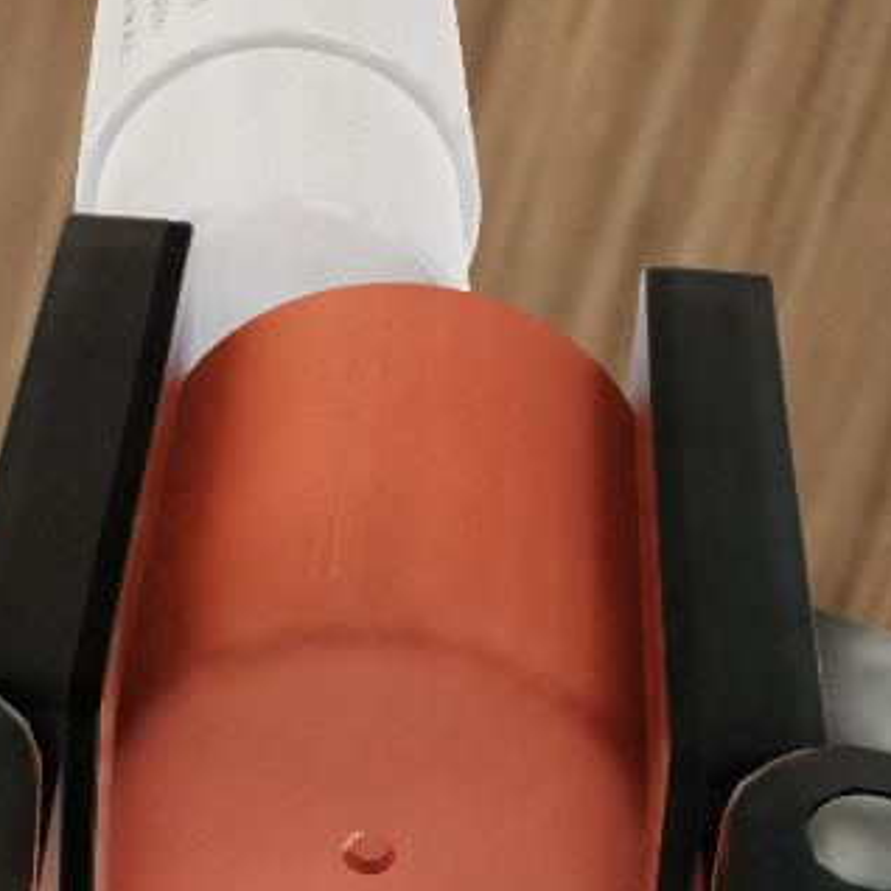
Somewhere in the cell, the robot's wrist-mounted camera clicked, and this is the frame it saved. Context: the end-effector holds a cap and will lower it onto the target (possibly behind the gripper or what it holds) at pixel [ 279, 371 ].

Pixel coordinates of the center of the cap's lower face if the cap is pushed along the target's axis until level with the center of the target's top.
(388, 311)
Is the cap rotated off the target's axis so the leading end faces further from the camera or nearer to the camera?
nearer
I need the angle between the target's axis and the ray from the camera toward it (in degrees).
31.2 deg
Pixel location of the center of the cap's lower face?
(403, 498)
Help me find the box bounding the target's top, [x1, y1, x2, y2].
[79, 195, 476, 540]
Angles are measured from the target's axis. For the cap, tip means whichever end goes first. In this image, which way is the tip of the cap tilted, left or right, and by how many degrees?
Right, 6.2 degrees
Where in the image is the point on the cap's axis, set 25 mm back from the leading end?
(369, 842)
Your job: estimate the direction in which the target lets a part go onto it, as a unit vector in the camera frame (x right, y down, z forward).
[-0.05, -0.32, 0.95]
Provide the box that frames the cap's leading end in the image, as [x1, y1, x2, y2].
[149, 279, 659, 705]
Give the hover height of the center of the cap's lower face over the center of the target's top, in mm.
19.0 mm
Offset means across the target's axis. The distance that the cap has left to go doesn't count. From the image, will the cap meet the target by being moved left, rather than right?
Yes
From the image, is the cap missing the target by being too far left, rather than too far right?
No
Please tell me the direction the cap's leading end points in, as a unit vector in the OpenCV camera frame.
[0.06, -0.37, 0.93]
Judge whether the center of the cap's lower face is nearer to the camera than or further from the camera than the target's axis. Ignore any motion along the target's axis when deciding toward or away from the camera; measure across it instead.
nearer
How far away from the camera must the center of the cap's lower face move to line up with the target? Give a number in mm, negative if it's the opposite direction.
3.5
